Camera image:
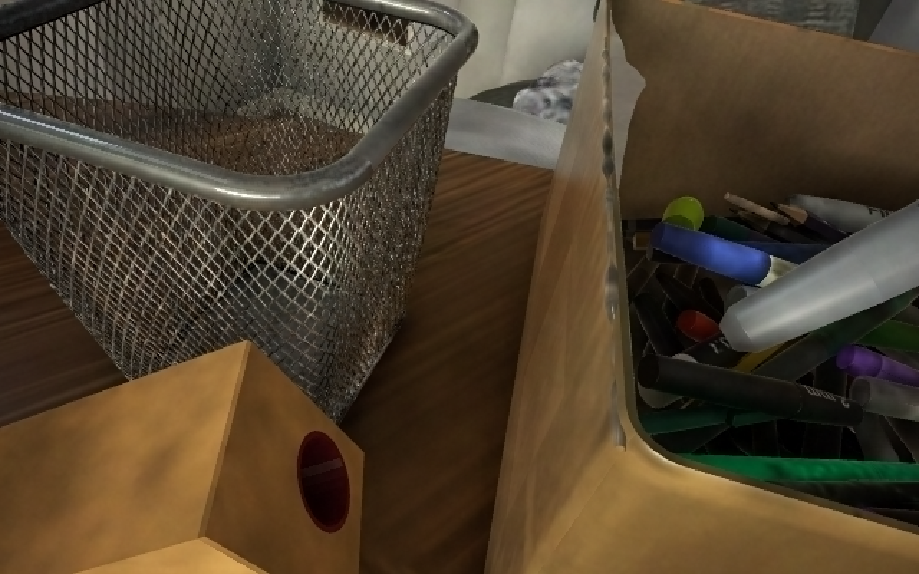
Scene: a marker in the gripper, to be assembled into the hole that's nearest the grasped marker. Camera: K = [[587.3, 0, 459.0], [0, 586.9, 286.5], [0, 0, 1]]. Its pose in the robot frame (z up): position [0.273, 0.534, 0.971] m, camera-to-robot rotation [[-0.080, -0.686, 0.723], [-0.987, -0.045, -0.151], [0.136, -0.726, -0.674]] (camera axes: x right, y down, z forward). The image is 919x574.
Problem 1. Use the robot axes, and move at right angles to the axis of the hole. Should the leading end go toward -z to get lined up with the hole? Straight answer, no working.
no
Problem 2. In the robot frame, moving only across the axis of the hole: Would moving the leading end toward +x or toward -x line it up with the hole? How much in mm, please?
6.3 mm -x
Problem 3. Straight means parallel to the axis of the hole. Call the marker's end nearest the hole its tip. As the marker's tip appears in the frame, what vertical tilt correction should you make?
Tip tilted up
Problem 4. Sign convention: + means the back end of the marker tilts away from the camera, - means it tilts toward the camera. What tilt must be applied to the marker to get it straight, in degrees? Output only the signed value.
+10.0
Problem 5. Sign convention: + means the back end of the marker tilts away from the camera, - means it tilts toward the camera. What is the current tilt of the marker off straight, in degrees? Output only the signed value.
-10.0
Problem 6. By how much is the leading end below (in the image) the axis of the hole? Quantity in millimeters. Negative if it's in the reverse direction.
-4.0
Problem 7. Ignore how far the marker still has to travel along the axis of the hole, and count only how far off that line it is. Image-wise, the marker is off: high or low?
High
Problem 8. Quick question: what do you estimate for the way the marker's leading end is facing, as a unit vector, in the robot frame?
[-0.05, 0.72, -0.69]
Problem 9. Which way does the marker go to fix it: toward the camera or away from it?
Toward the camera, 5.3 mm.
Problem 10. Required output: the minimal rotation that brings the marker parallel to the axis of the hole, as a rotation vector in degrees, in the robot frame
[14, -1, -2]
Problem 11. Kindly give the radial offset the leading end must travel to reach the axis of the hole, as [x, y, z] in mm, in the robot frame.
[-6.3, 1.1, 1.8]
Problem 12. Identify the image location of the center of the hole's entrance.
(325,480)
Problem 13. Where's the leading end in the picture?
(726,338)
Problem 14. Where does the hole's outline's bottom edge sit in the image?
(335,525)
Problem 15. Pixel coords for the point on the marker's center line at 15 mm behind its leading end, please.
(814,294)
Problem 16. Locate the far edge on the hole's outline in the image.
(345,473)
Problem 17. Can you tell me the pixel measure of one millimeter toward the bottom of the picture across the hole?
5.6
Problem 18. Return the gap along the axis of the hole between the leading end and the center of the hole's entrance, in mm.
75.4
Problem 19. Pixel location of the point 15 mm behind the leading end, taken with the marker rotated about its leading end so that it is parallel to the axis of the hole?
(818,310)
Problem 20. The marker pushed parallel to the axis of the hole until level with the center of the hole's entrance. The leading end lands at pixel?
(333,455)
